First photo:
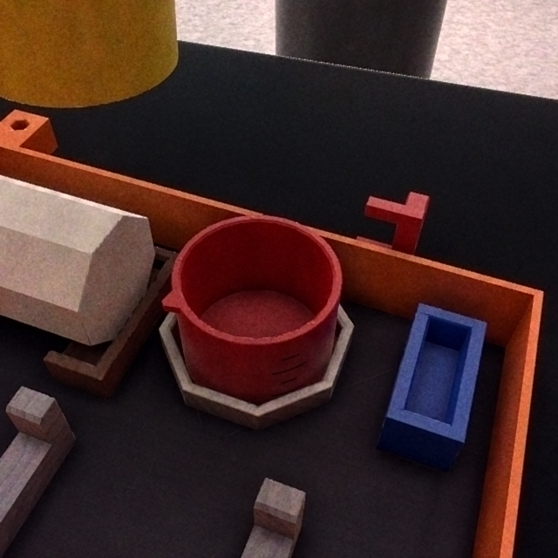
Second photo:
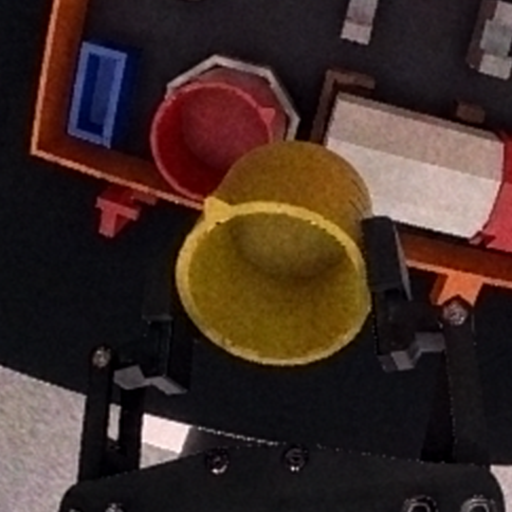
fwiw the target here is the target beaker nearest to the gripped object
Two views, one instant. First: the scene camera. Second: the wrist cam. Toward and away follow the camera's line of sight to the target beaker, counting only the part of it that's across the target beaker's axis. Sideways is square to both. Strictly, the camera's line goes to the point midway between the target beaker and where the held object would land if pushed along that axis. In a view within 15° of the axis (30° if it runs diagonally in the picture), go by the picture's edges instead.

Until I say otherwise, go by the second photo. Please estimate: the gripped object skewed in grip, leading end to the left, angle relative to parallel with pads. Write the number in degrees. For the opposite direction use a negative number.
0

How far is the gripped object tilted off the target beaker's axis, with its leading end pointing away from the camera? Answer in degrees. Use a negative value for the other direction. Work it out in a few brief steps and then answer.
Leading end at [294, 213]
30 mm back along its center line: [279, 263]
If it were straight, that would be at [283, 257]
The difference has a component of 7.9 px further from the camera
At about 3.42 px/mm, that's 7.9 / 3.42 = 2.3 mm
Its rear end leans asin(2.3 / 30) = 4° that way, so its leading end points nearer to the camera
So: -4

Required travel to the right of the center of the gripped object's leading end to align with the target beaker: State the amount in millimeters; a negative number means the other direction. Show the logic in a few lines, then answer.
Leading end at [294, 213], target beaker at [211, 144]
Gap along the axis ≈ 72.9 mm
Pushed straight in, it lands at [310, 149]
Its miss has a component of 89.1 px to the right
Scale that way ≈ 2.33 px/mm
Offset = 89.1 / 2.33 = 38.2 mm
So: -38.2
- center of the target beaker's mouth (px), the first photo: [257, 273]
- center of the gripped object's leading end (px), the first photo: [78, 57]
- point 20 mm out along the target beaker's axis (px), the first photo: [256, 230]
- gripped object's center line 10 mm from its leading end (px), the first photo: [70, 15]
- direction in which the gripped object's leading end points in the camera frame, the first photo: [-0.06, 0.70, 0.72]
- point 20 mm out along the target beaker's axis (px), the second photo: [199, 157]
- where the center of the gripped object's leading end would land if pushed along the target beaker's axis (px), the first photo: [128, 259]

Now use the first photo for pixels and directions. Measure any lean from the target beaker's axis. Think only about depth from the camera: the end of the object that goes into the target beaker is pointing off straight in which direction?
Toward the camera

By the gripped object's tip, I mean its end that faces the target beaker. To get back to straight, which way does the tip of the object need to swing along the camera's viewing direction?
Away from the camera
